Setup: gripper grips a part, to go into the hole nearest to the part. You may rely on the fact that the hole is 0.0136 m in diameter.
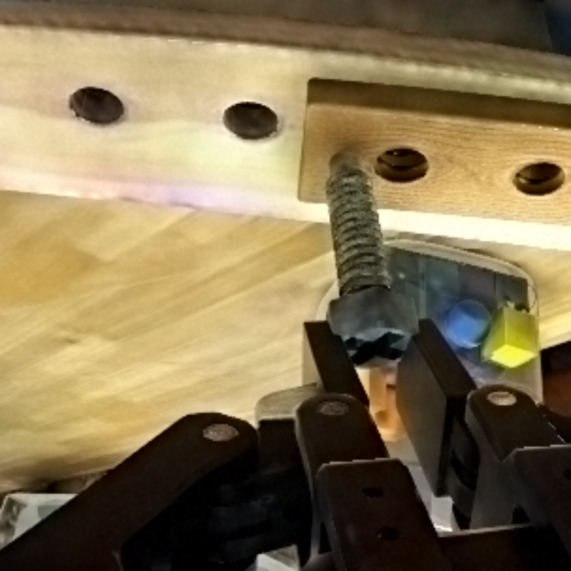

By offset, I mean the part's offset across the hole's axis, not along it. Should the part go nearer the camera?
No
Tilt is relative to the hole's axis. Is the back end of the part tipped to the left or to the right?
right
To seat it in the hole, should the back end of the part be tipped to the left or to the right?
left
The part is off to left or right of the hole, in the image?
Left
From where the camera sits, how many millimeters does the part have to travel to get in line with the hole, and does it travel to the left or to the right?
14.0 mm, to the right
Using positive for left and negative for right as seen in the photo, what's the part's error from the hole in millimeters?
+14.0 mm
